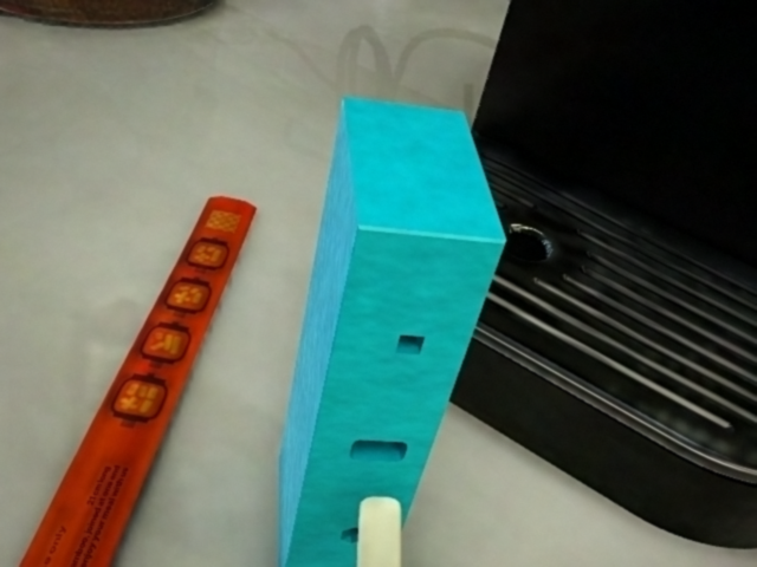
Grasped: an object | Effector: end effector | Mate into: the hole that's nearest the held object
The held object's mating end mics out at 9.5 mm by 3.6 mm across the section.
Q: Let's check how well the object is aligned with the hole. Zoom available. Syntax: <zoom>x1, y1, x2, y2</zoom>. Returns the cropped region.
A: <zoom>290, 407, 450, 567</zoom>
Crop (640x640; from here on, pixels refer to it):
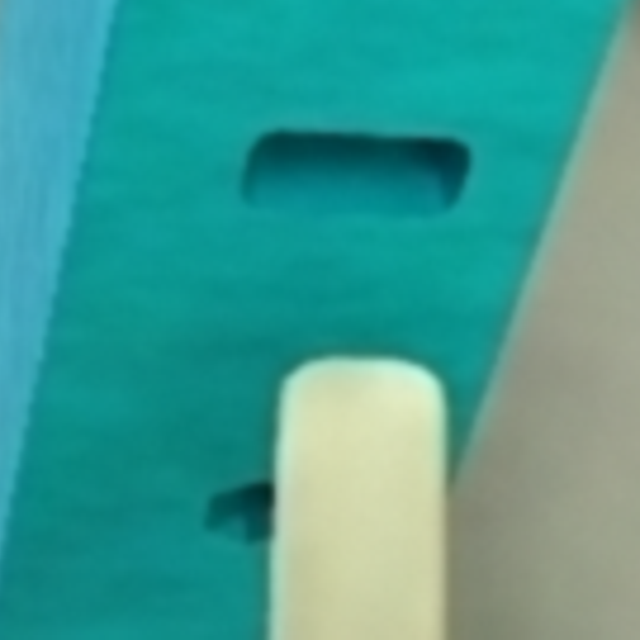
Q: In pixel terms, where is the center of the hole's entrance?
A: (355, 174)
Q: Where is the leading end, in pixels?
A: (363, 368)
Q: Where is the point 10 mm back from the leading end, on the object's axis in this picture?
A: (360, 529)
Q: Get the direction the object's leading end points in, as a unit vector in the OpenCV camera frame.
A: [0.02, -0.68, 0.73]
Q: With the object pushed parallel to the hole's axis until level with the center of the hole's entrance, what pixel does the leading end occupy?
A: (344, 184)
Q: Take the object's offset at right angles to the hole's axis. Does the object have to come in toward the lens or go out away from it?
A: in
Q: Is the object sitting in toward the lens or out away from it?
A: out
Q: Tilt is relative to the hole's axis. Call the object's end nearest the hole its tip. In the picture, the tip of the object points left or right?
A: right
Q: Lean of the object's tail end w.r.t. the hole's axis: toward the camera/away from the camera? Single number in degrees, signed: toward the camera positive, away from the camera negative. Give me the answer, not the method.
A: -2
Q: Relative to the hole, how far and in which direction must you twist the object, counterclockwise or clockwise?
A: Twist it 10° clockwise.
